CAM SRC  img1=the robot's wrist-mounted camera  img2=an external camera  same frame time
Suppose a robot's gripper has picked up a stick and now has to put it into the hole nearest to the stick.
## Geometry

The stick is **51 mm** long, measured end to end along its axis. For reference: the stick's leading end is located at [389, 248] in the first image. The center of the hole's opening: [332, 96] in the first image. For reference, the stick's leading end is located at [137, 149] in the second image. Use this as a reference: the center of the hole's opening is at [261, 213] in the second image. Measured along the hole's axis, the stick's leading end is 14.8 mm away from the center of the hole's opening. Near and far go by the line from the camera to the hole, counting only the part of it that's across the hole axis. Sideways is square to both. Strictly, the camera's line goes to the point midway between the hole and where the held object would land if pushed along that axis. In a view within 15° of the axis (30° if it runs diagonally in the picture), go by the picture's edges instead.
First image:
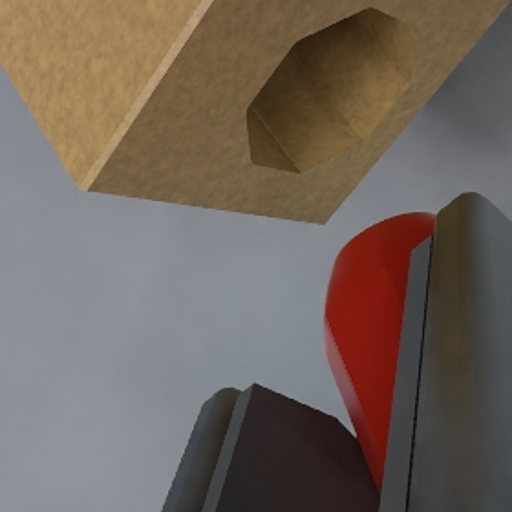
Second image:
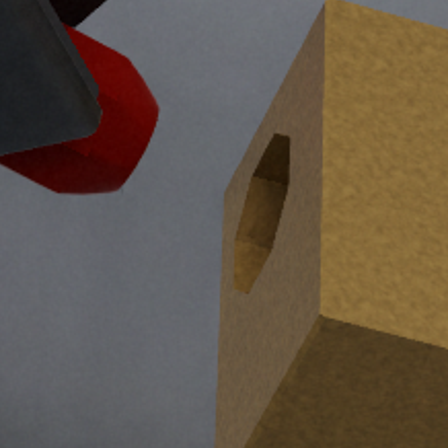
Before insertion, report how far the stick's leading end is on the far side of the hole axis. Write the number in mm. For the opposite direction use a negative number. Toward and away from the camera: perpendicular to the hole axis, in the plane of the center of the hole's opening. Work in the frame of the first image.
2.4

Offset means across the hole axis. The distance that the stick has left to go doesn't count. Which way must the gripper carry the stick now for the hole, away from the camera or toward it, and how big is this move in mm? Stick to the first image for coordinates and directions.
Toward the camera, 2.4 mm.

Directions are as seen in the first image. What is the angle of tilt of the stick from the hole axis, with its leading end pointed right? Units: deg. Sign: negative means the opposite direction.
12

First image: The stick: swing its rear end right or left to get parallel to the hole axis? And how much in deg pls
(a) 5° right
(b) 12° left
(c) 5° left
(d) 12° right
d

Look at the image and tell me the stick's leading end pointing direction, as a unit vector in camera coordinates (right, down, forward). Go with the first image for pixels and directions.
[-0.32, -0.84, 0.44]

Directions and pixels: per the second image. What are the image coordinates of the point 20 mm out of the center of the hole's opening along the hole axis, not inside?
[92, 168]

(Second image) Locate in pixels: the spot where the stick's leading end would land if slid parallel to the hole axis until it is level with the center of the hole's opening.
[260, 182]

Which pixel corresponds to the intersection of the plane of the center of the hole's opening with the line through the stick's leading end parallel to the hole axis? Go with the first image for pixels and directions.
[303, 139]

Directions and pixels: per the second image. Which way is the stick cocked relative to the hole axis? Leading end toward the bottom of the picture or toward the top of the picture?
down
